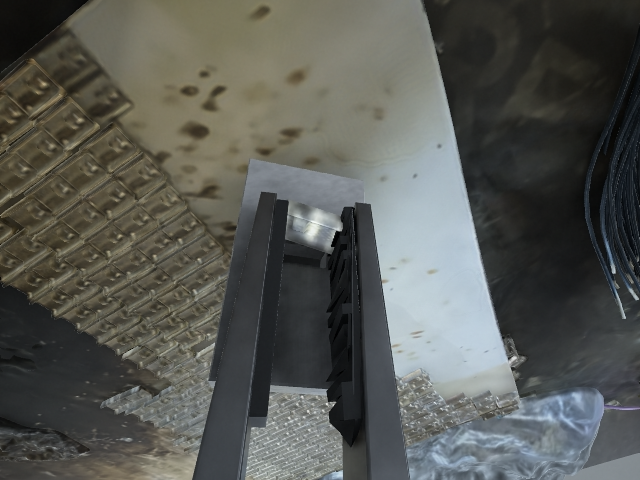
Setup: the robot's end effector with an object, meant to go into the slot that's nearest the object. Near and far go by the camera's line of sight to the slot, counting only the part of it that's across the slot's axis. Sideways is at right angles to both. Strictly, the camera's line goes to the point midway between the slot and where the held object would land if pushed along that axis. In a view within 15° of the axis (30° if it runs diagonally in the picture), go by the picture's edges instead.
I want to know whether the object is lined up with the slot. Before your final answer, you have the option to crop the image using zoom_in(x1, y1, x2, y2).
zoom_in(230, 170, 360, 300)
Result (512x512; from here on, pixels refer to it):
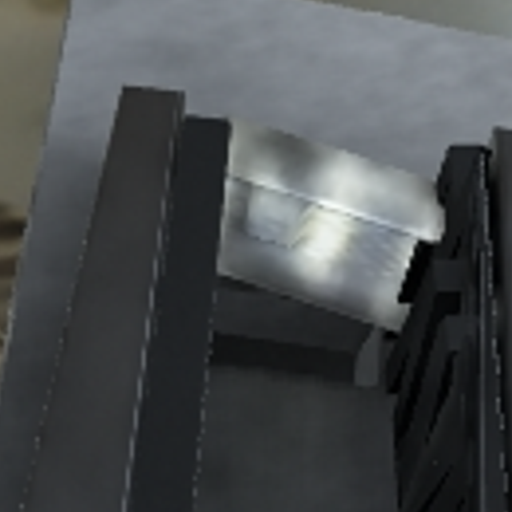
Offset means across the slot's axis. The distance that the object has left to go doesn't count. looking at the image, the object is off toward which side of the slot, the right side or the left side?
the right side
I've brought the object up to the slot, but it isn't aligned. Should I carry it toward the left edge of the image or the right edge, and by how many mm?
The left edge, 1 mm
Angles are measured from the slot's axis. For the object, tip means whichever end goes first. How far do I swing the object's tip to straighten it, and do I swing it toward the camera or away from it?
3.5°, away from the camera
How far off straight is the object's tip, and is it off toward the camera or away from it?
3.5°, toward the camera
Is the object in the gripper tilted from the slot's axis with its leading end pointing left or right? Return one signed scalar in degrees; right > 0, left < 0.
7.3
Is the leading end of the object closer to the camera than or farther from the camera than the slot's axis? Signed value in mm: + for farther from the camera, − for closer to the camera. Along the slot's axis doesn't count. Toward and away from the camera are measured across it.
2
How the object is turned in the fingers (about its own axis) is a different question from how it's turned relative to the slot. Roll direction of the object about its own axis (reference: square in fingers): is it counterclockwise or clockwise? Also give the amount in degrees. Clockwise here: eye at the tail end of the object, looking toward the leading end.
clockwise, 14.9 degrees
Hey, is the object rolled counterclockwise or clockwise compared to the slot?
clockwise
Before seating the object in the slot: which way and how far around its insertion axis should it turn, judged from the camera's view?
counterclockwise 15.0°
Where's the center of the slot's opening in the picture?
(266, 333)
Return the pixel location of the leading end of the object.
(308, 280)
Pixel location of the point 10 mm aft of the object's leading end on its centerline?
(326, 197)
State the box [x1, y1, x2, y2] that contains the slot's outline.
[143, 278, 381, 388]
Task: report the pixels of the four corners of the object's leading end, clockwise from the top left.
(214, 221), (422, 290), (405, 341), (192, 271)
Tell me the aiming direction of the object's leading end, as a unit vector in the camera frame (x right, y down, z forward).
[-0.14, 0.54, 0.83]
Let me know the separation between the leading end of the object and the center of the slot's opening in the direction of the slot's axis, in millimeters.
6 mm
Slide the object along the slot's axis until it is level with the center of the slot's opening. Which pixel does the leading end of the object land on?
(290, 318)
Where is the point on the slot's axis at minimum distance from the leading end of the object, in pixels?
(282, 295)
